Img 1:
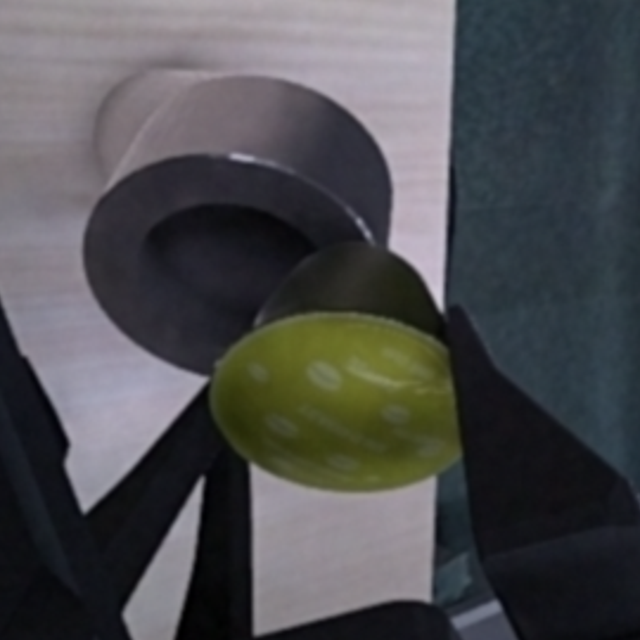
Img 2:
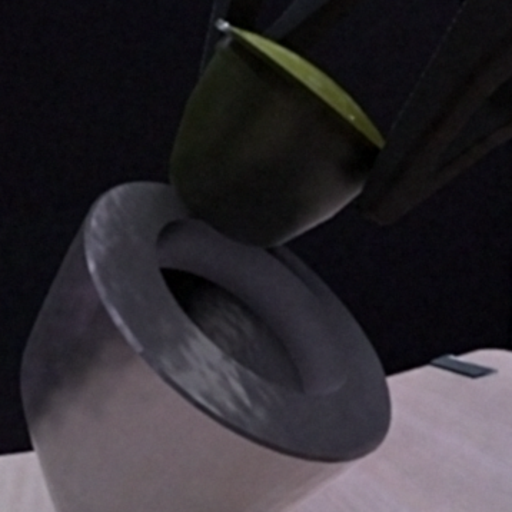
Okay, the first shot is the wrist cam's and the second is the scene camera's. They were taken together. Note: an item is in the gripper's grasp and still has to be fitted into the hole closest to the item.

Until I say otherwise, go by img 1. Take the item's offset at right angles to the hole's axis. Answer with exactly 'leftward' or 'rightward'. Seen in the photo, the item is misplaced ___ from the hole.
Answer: rightward
